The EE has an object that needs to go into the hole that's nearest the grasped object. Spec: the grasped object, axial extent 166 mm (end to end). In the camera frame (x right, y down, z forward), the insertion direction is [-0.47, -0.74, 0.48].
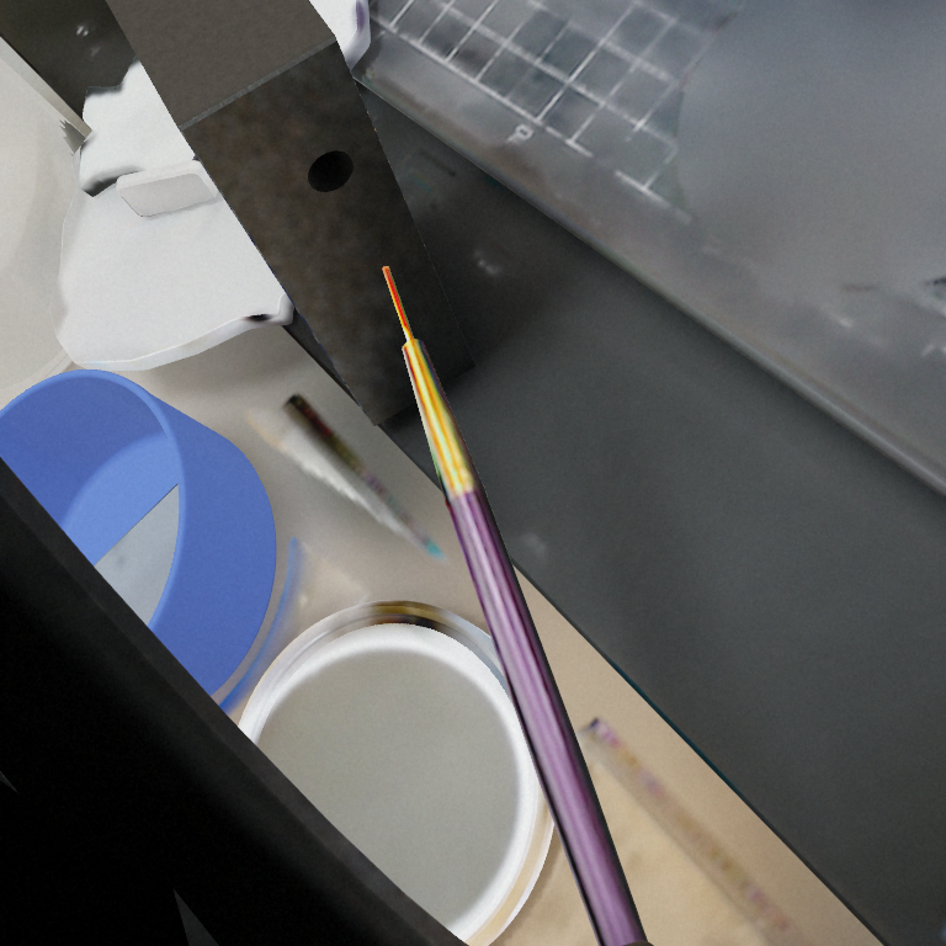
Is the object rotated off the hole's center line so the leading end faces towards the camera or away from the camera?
towards
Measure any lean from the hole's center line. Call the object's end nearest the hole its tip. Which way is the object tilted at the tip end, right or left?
Right
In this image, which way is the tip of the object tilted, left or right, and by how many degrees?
Right, 12 degrees
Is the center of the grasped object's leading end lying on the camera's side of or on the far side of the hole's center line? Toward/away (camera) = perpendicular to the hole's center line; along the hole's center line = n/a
far side
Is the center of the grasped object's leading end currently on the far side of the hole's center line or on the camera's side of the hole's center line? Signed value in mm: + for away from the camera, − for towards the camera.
7.9
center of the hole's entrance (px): (330, 171)
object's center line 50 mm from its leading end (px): (497, 586)
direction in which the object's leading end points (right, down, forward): [-0.32, -0.89, 0.34]
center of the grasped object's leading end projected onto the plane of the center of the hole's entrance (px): (346, 208)
